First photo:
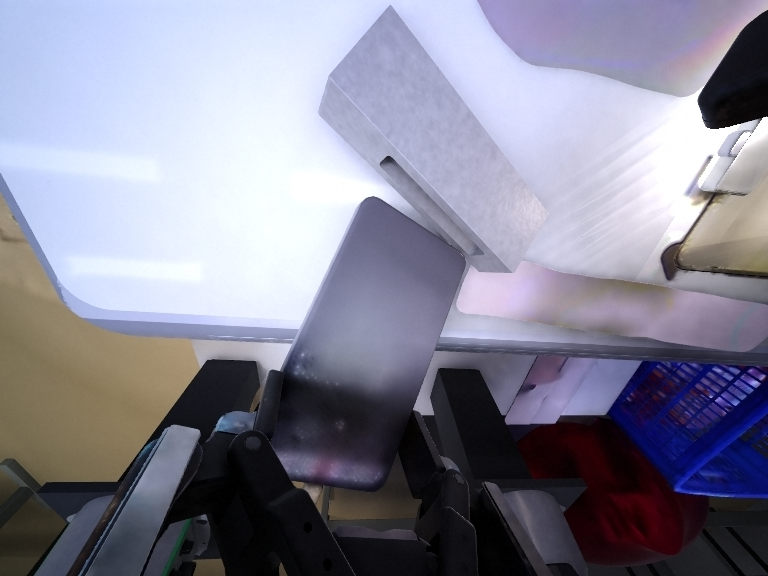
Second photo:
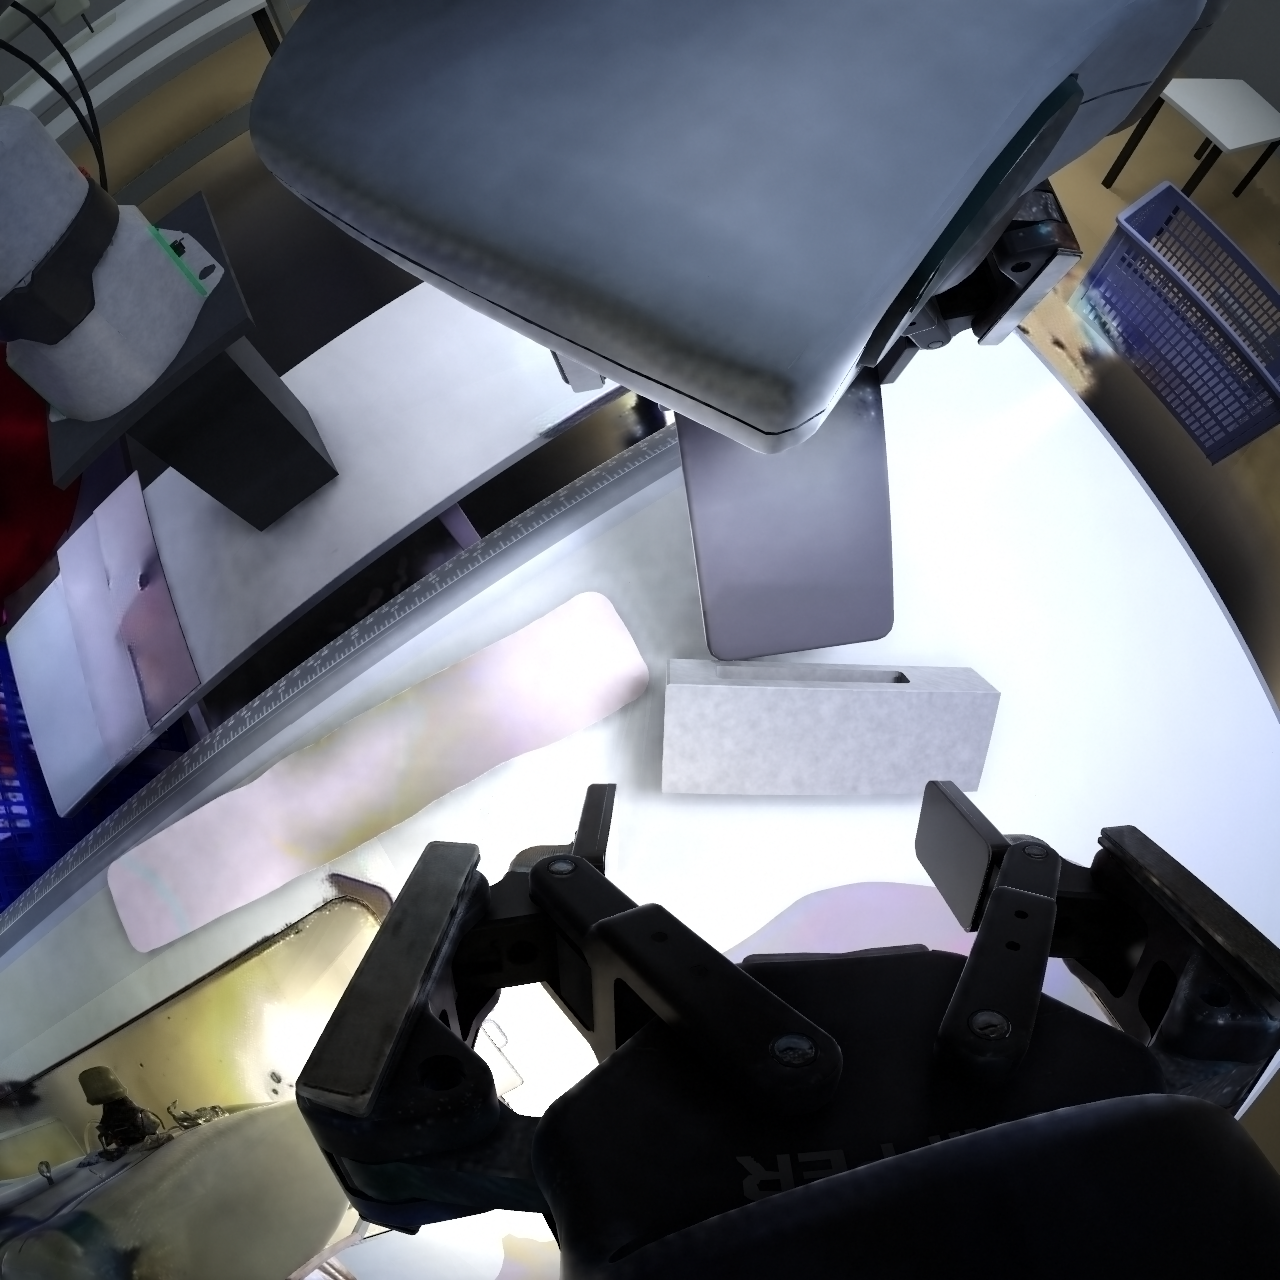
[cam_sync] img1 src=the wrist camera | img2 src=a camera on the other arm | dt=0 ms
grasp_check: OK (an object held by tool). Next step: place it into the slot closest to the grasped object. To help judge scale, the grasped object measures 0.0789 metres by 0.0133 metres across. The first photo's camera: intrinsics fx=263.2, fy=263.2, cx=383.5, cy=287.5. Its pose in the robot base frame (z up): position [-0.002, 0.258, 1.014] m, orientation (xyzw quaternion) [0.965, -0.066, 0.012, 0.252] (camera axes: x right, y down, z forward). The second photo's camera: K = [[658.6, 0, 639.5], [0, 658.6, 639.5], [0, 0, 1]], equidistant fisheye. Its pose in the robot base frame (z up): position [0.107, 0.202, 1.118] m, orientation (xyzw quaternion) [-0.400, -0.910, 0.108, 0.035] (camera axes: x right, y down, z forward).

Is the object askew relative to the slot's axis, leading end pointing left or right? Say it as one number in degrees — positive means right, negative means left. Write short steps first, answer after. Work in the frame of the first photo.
Leading end at (418, 228)
50 mm back along its center line: (388, 302)
If it were straight, that would be at (373, 294)
The difference has a component of 16.1 px right
At about 1.7 px/mm, that's 16.1 / 1.7 = 9.5 mm
Its back end leans asin(9.5 / 50) = 11° that way, so its leading end points left
Answer: -11

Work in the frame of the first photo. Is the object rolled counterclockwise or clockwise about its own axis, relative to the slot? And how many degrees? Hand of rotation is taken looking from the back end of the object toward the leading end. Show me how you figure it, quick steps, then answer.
Across its leading end, its midline runs from (369, 196) to (460, 255)
Matched to the slot, that would run from (370, 196) to (459, 255)
So it's rolled about 1° counterclockwise
Answer: 1° counterclockwise

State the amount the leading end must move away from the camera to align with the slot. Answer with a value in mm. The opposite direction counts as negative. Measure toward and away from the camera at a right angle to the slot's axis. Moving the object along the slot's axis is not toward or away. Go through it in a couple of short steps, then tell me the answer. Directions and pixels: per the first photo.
The first photo: leading end at (418, 228), slot at (434, 212)
The second photo: leading end at (801, 646), slot at (814, 674)
Let g be the gap along the axis, d the offset away from the first photo's camera, and s the offset to the right in the first photo
s ≈ -2.5 mm
In the first photo it looks 13.2 mm out along the axis: 0.87 g + 0.49 d = 13.2
In the second photo it looks -6.5 mm across the axis (right is positive): -0.58 d - 0.81 s = -6.5
Solving: g = 6.9 mm, d = 14.7 mm
Answer: -14.7
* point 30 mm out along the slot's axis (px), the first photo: (406, 253)
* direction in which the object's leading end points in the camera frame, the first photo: [0.38, -0.91, 0.17]
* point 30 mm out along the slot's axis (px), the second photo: (822, 601)
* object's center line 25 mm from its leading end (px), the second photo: (797, 589)
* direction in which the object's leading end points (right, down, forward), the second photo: [0.15, 0.92, 0.37]
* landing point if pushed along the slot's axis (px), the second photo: (800, 662)
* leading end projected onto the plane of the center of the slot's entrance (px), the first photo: (424, 219)
